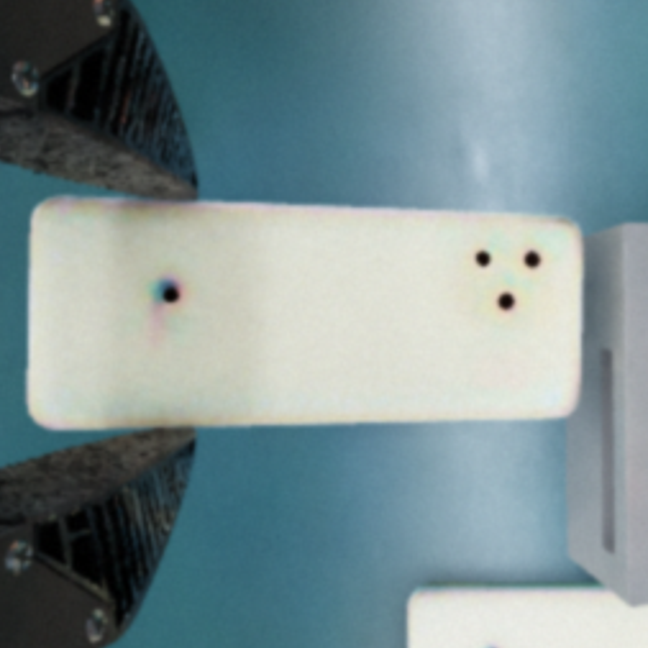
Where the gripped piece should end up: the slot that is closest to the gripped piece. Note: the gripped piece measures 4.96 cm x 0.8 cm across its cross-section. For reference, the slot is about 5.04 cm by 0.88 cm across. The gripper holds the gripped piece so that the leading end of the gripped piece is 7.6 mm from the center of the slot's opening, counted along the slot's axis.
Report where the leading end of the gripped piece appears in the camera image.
[578, 316]
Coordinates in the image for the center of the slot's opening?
[607, 450]
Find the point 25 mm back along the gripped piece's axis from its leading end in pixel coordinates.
[480, 315]
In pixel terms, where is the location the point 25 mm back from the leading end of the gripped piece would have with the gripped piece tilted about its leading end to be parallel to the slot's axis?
[480, 316]
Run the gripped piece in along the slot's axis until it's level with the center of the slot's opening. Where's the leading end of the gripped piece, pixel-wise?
[607, 316]
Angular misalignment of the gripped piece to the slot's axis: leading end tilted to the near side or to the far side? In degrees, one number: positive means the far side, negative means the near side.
0.3
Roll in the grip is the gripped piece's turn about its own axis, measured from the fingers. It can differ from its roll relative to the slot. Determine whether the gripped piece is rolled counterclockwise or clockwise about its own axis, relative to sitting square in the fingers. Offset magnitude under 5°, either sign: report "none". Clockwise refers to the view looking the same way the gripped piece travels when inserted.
none
